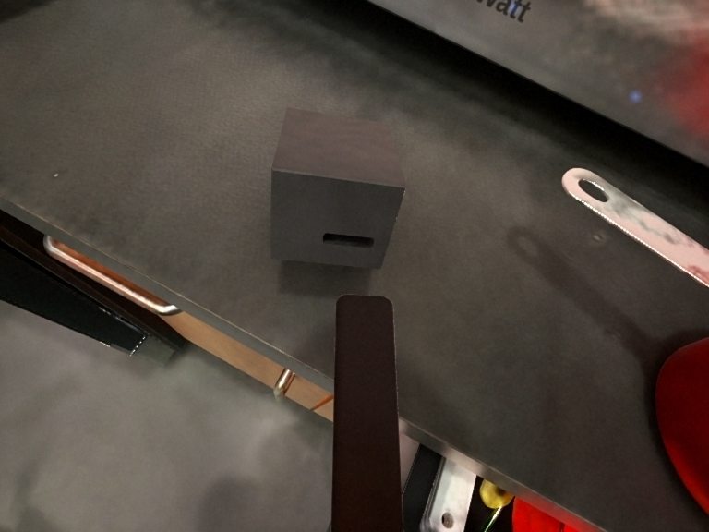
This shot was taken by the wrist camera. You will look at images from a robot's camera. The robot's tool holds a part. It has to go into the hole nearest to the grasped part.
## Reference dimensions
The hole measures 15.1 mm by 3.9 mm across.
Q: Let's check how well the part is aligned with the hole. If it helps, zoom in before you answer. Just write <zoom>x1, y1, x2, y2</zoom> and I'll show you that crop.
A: <zoom>170, 170, 520, 520</zoom>
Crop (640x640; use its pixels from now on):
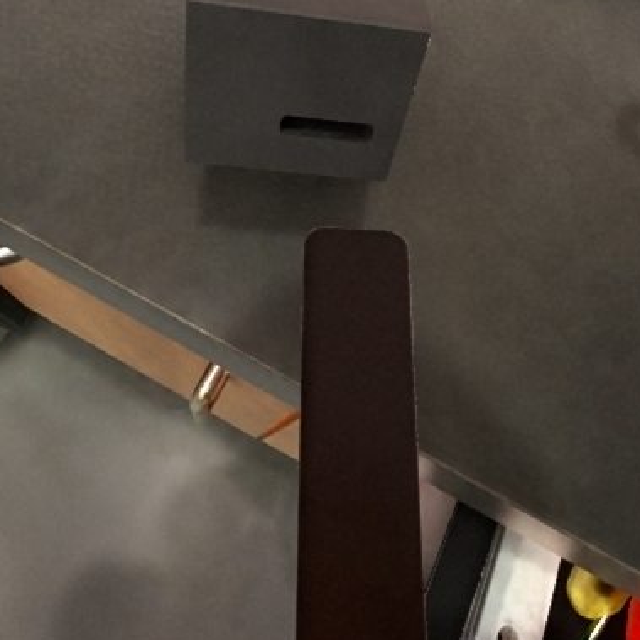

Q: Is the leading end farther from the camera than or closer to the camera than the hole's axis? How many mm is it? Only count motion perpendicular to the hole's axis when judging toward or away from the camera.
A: 0.8 mm closer

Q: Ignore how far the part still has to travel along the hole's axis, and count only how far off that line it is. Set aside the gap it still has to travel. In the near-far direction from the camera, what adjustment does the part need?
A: Move it farther from the camera.
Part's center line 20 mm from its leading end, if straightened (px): (368, 365)

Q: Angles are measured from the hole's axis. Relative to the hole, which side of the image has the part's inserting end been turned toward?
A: Right
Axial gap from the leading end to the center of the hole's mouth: 23.3 mm
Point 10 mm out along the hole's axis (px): (329, 171)
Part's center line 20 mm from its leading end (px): (357, 364)
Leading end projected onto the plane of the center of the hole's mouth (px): (345, 123)
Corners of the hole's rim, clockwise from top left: (281, 114), (375, 124), (370, 143), (278, 133)
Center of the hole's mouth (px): (326, 129)

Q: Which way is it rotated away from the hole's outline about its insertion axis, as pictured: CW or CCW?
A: CCW

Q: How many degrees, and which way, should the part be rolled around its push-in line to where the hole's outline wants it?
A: 6° clockwise.
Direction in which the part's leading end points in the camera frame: [0.01, -0.67, 0.74]
